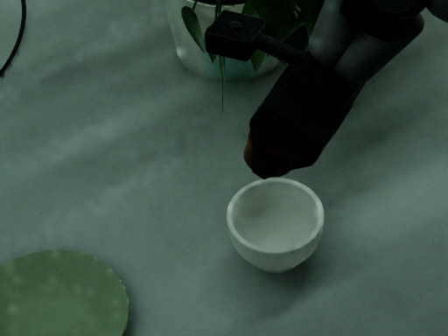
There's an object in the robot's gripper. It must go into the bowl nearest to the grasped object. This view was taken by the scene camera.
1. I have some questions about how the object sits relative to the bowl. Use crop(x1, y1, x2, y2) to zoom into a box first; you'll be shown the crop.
crop(150, 66, 420, 336)
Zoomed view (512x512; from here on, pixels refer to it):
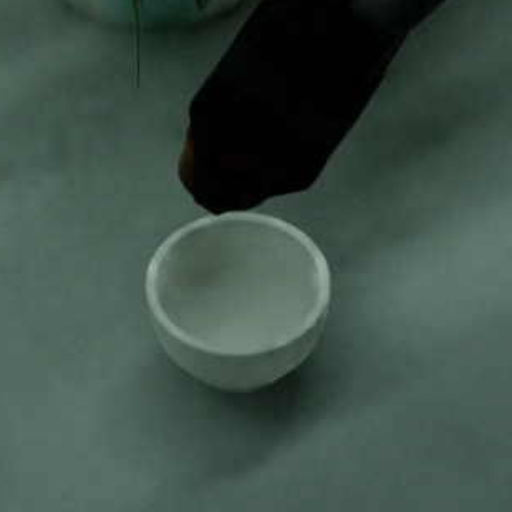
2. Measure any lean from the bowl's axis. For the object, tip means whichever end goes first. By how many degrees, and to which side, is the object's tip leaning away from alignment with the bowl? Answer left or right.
13 degrees, left
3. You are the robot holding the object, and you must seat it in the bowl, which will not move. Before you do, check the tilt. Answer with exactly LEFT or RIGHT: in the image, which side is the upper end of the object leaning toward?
RIGHT
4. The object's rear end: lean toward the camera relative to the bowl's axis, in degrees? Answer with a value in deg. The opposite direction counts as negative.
-3
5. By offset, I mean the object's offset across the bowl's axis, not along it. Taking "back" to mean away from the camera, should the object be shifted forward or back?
back
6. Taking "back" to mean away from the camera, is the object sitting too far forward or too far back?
too far forward
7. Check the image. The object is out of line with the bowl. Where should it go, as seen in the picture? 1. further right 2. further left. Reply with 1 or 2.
1
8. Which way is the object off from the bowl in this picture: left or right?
left
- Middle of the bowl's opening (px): [238, 281]
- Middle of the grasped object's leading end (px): [225, 176]
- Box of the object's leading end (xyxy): [177, 141, 273, 212]
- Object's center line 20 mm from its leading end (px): [233, 148]
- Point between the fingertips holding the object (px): [225, 176]
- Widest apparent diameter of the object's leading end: 98 px
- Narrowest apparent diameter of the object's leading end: 68 px
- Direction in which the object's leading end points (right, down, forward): [-0.18, 0.68, 0.71]
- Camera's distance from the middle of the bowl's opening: 151.5 cm
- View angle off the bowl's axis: 39°
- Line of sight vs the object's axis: 46°
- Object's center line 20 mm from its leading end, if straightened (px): [224, 149]
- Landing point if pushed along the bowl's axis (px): [228, 318]
